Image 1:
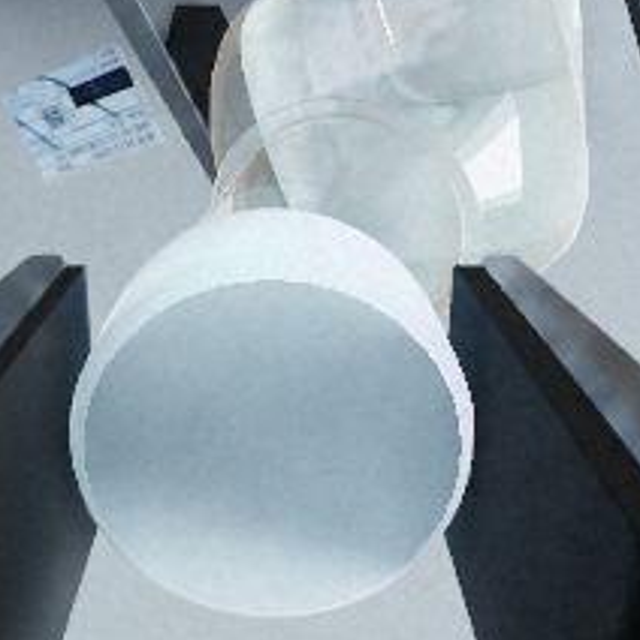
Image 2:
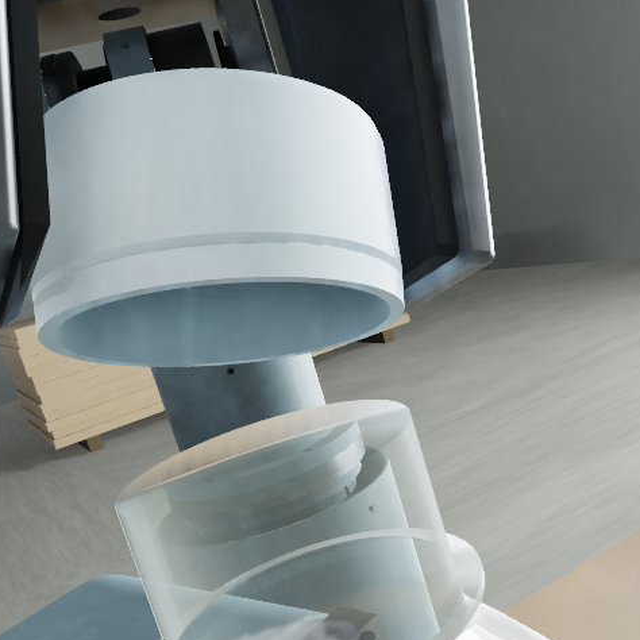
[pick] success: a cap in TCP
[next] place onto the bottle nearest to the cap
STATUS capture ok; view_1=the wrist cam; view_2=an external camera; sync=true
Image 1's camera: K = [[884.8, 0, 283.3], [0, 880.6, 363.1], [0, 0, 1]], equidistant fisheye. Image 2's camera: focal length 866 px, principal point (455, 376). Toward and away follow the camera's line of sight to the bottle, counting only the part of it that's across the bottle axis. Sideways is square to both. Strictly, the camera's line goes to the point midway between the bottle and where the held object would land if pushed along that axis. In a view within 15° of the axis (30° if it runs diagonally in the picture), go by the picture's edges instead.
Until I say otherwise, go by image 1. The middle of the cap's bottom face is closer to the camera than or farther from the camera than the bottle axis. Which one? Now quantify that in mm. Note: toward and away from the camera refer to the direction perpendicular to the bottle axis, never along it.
farther, 0.1 mm
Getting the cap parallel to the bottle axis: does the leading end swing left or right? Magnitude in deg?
right, 10 degrees
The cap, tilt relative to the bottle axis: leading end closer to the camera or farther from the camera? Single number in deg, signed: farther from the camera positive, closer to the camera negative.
21
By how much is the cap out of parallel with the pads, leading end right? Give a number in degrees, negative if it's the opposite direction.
0
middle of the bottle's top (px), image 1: (305, 304)
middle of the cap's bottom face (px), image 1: (273, 373)
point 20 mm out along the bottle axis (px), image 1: (252, 404)
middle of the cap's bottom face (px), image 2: (231, 329)
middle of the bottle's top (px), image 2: (266, 452)
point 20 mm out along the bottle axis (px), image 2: (209, 276)
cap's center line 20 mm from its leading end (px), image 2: (213, 153)
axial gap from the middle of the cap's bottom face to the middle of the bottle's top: 14.1 mm
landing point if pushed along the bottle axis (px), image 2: (270, 451)
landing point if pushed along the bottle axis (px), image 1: (308, 306)
